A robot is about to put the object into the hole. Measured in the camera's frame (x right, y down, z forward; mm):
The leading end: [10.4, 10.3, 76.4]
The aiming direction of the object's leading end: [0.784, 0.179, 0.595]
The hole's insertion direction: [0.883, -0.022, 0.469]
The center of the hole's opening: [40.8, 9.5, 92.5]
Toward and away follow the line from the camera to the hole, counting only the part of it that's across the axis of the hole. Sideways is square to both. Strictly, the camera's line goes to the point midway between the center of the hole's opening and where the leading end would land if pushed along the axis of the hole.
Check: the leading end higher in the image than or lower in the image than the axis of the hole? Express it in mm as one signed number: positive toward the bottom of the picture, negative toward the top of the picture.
0
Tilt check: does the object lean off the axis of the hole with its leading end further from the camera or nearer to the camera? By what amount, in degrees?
11° further
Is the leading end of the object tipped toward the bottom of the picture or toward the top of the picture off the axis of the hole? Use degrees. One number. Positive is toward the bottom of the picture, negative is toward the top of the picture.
10
